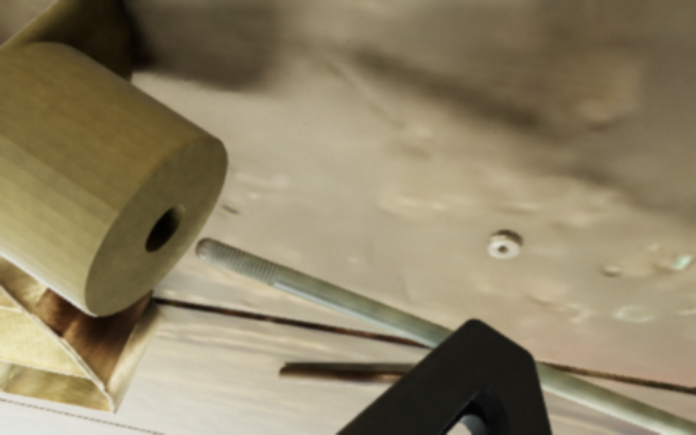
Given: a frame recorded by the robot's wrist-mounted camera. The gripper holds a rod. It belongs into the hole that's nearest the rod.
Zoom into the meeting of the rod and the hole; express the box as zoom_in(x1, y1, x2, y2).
zoom_in(110, 160, 320, 370)
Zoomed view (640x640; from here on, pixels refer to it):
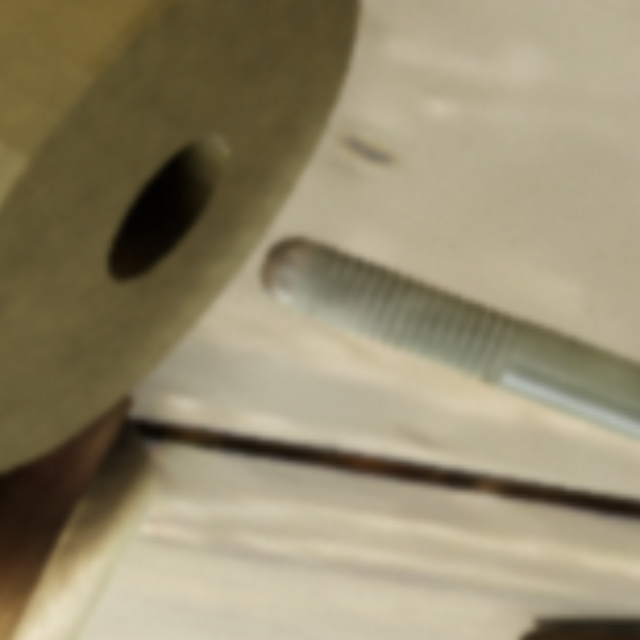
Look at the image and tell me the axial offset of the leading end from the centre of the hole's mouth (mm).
5.5
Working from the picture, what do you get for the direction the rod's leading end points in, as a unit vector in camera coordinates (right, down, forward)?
[-0.92, -0.37, -0.10]
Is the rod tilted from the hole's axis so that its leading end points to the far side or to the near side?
Near side
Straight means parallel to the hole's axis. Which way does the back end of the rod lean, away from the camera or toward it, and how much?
Away from the camera, 8 degrees.
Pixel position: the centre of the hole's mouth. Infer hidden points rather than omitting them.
(169, 208)
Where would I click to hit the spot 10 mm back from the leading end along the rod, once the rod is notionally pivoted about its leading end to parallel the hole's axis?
(401, 349)
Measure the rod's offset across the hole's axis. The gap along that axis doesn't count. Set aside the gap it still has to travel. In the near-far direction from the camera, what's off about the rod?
It's too far from the camera.
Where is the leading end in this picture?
(266, 261)
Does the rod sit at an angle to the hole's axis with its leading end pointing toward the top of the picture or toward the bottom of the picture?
Down
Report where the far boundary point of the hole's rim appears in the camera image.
(194, 224)
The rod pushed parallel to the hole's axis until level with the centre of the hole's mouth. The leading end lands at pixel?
(193, 213)
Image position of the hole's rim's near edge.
(141, 190)
